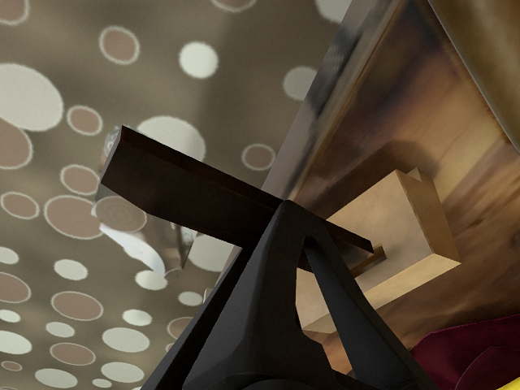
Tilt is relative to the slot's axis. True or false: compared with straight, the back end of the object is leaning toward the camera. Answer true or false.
false
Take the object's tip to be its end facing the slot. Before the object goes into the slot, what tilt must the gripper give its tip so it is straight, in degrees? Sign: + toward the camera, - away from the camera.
-6°
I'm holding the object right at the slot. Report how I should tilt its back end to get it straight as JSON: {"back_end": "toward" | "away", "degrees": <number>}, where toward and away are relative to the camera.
{"back_end": "toward", "degrees": 6}
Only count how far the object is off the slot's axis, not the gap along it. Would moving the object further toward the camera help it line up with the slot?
No
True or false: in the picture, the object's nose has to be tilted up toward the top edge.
True
